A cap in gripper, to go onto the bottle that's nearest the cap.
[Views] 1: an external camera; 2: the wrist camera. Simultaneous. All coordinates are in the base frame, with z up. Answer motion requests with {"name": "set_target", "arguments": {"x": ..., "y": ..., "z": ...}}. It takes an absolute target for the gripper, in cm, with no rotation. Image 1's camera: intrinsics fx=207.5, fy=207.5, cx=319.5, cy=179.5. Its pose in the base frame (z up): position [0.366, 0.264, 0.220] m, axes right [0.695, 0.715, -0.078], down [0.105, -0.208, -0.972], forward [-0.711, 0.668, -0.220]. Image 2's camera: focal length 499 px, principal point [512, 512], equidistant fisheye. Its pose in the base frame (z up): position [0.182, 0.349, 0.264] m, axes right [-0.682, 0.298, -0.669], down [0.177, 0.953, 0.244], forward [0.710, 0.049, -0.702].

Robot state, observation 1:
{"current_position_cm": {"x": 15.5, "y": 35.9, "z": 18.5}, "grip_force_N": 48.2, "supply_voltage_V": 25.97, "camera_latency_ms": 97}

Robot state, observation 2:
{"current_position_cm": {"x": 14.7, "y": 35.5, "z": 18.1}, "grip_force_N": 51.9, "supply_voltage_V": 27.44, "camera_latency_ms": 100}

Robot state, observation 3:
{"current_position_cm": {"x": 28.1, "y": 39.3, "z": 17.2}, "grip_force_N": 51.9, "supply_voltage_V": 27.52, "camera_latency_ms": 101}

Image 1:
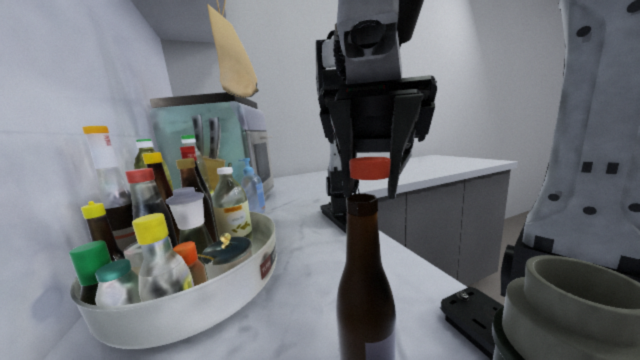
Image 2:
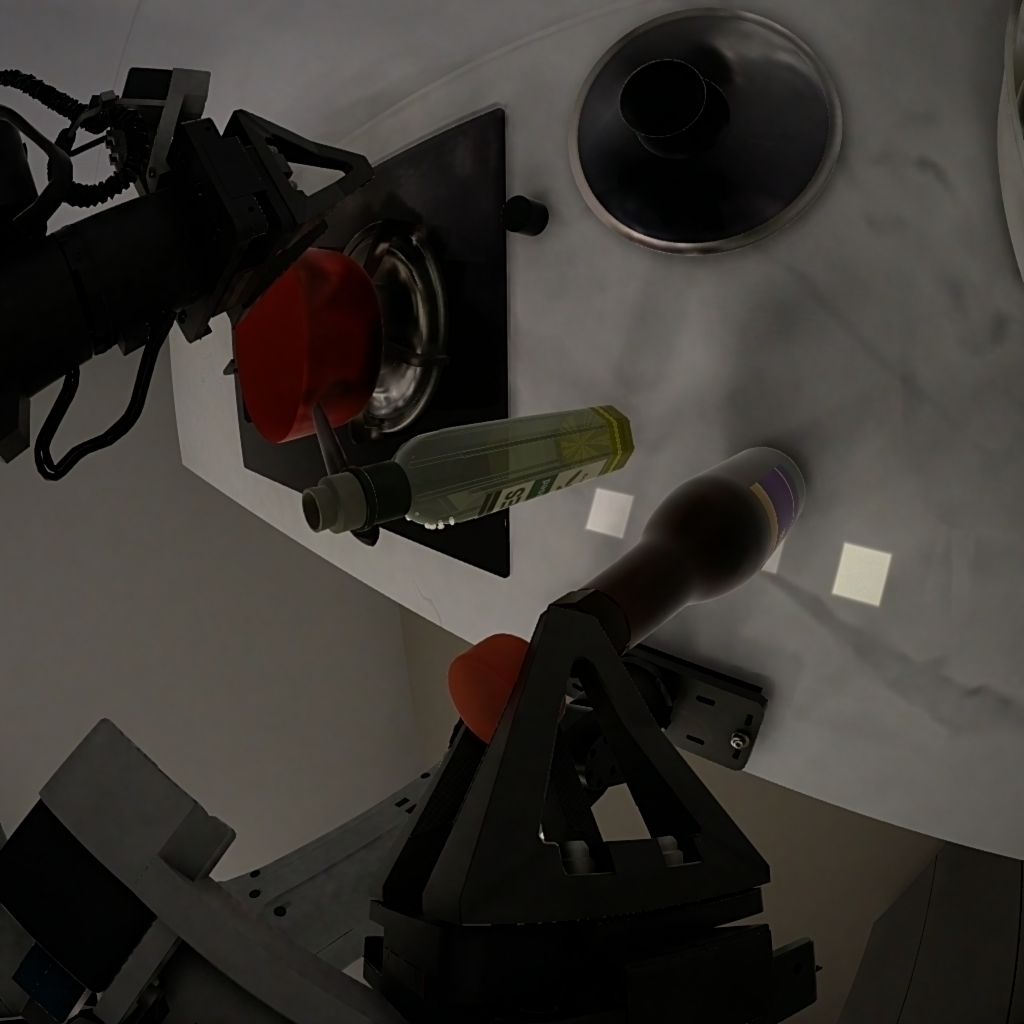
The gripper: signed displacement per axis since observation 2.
{"x": 13.4, "y": 3.8, "z": -0.9}

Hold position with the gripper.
{"name": "set_target", "arguments": {"x": 28.1, "y": 39.3, "z": 17.2}}
